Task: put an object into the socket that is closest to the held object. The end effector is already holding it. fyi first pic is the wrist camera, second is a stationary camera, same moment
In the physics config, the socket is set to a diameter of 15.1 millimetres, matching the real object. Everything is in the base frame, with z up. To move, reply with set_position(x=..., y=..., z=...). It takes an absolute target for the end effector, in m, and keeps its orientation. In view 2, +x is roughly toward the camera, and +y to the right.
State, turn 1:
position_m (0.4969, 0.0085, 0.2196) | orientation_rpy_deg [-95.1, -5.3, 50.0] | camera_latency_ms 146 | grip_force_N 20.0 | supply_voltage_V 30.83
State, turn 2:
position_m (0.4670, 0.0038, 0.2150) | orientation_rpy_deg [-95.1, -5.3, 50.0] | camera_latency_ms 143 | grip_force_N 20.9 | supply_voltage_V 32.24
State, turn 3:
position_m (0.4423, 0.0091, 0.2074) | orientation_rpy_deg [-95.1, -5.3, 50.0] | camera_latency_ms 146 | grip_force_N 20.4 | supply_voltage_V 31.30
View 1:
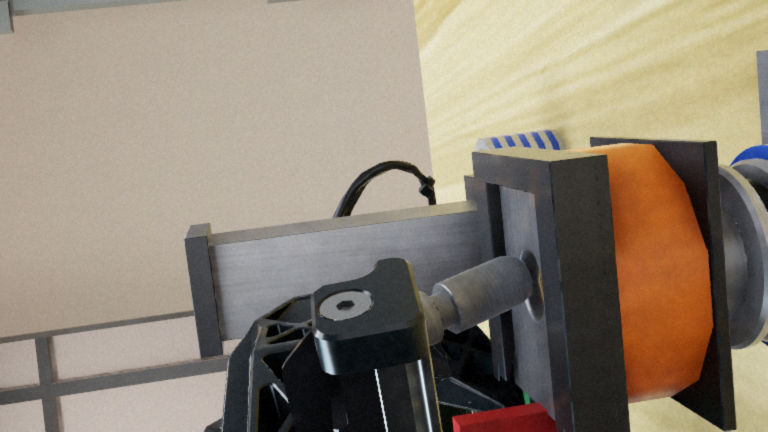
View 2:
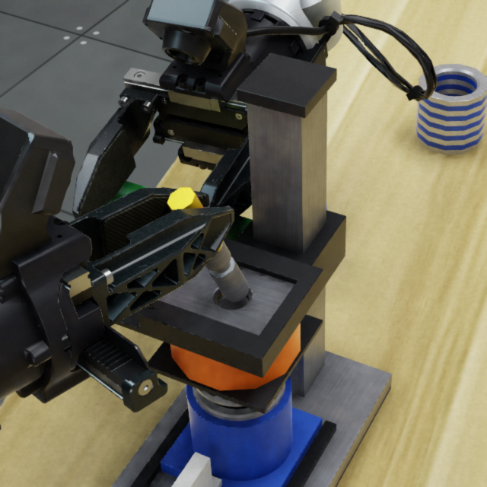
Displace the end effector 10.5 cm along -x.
set_position(x=0.3373, y=0.0091, z=0.2074)
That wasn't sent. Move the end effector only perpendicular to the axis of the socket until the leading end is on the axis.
set_position(x=0.4422, y=0.0067, z=0.2074)
